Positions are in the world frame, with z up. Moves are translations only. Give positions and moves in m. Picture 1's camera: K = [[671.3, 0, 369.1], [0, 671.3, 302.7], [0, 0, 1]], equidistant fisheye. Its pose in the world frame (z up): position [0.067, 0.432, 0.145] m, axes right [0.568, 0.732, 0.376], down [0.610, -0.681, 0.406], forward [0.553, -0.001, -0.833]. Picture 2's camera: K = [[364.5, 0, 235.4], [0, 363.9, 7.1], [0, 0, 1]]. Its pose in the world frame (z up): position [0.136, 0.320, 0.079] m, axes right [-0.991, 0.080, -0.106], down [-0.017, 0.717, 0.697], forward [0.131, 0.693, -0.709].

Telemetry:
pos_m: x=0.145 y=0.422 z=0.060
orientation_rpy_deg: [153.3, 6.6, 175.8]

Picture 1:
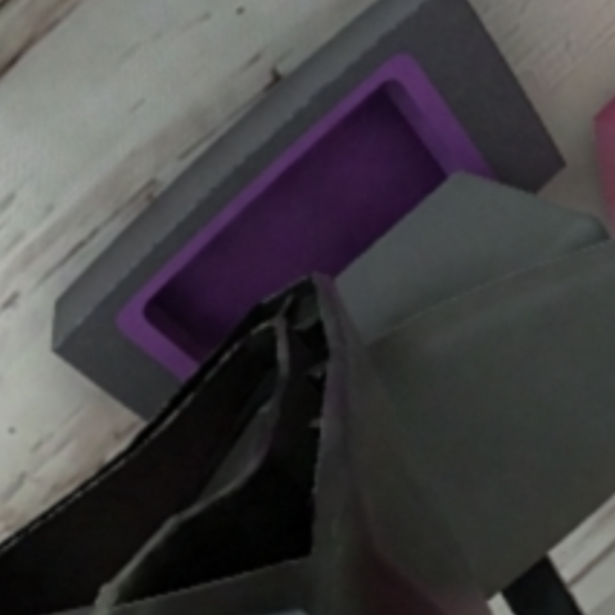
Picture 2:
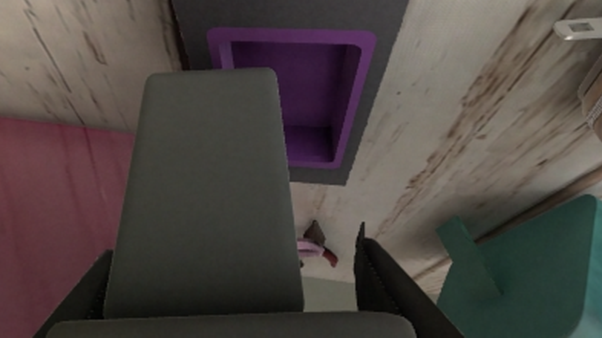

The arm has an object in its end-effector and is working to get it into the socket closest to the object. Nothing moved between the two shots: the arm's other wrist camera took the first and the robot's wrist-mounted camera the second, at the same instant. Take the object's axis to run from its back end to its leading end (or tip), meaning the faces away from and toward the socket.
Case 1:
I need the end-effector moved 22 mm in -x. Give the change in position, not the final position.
x=-0.022 y=0.000 z=0.000

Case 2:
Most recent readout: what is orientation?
[153.3, 6.6, 175.8]
